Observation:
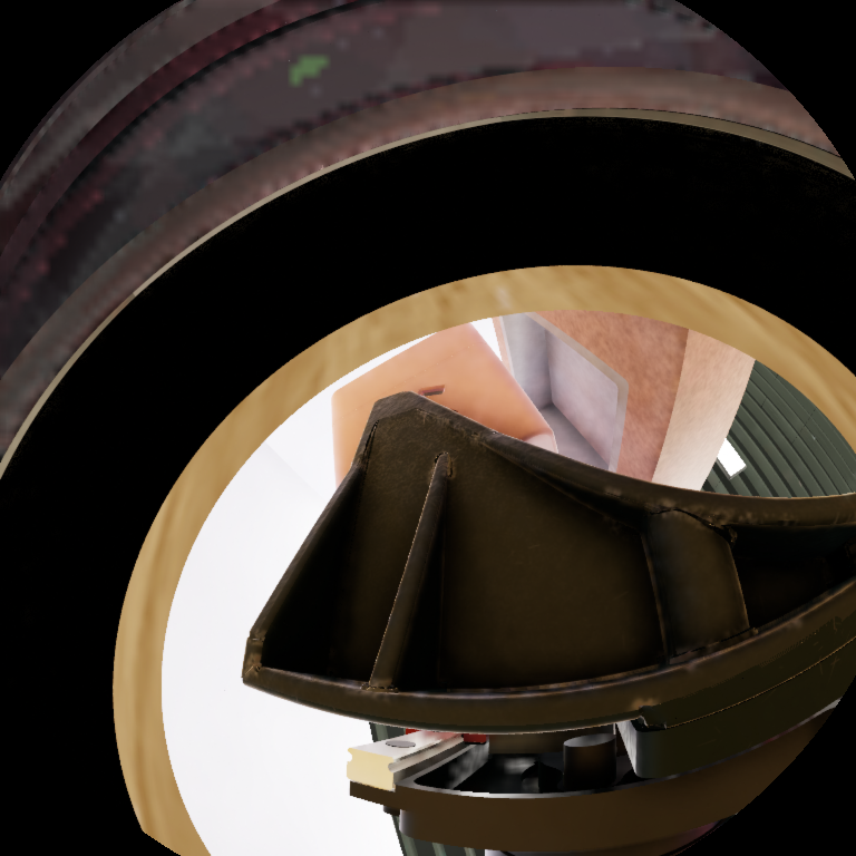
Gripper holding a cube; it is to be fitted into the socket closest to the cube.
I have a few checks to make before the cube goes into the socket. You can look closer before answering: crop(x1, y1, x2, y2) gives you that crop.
crop(330, 160, 740, 570)
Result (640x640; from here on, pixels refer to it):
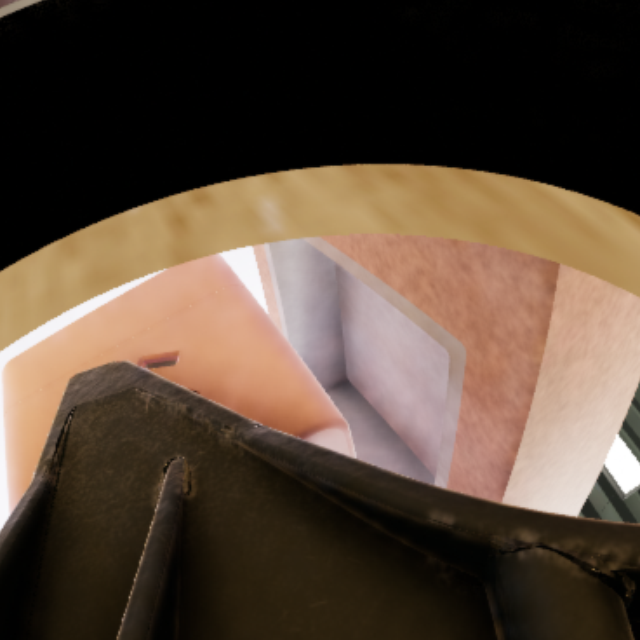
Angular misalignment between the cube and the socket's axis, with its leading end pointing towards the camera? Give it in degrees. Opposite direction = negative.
8
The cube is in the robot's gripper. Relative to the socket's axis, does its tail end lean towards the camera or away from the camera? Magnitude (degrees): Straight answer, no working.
8° away
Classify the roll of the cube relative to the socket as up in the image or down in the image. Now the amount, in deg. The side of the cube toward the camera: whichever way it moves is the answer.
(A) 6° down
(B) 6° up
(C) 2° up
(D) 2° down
D
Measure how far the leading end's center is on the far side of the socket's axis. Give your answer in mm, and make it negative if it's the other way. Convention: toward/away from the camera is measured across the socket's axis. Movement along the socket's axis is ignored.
1
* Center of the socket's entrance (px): [349, 386]
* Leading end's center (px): [305, 405]
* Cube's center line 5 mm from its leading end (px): [285, 415]
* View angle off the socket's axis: 69°
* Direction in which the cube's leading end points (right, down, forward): [0.87, -0.46, -0.14]
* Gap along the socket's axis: 11 mm
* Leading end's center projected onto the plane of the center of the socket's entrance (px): [347, 384]
